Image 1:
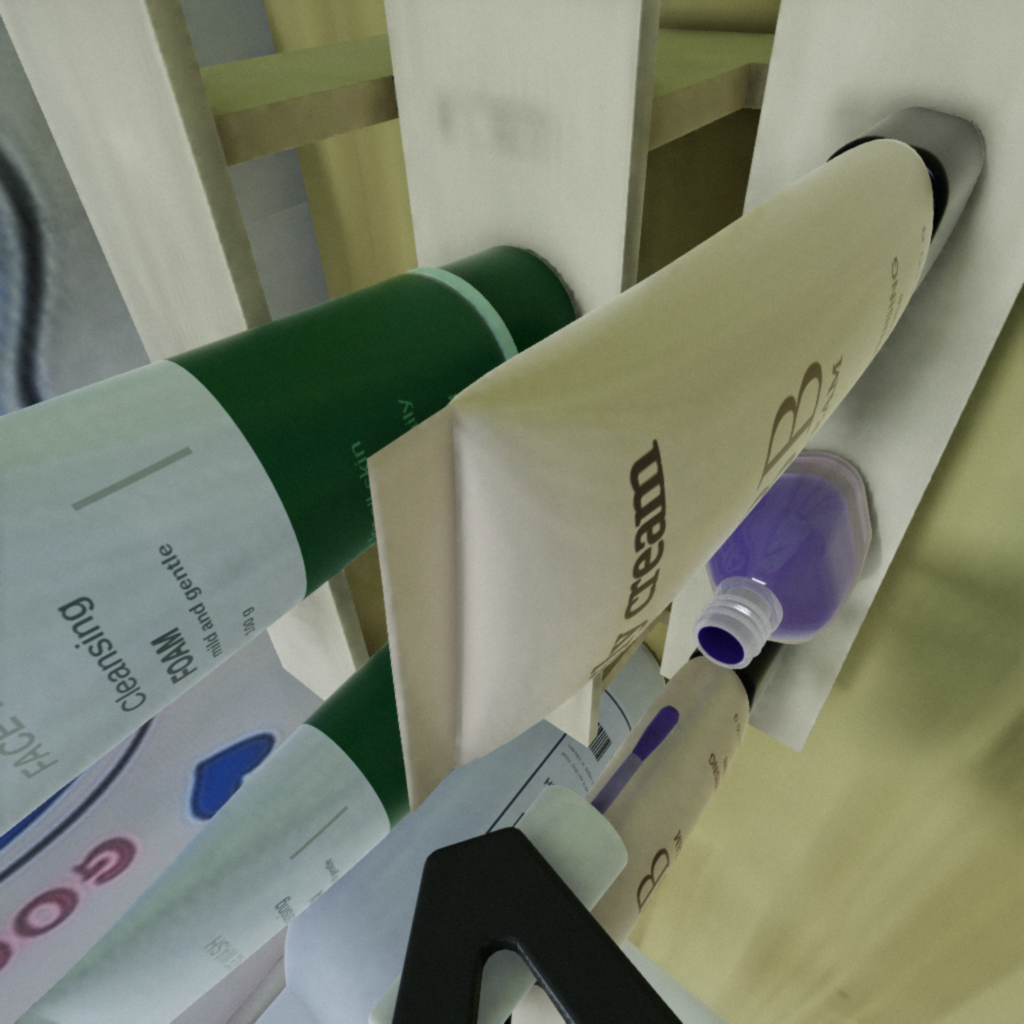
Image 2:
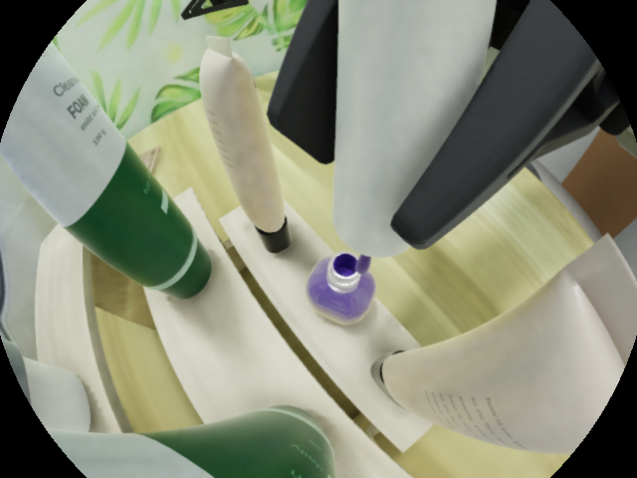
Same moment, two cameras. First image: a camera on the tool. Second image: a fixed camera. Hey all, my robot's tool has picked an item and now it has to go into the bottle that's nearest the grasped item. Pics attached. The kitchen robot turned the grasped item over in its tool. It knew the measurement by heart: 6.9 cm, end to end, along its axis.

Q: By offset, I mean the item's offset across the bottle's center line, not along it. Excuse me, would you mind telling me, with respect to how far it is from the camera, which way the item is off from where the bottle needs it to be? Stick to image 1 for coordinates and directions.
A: Too far from the camera
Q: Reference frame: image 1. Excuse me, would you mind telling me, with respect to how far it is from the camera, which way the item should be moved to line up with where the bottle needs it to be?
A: Nearer the camera
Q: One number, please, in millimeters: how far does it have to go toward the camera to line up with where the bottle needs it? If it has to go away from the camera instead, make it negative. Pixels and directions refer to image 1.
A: +8.3 mm
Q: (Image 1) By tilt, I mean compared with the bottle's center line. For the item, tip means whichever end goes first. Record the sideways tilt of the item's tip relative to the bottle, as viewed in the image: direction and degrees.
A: Right, 3°
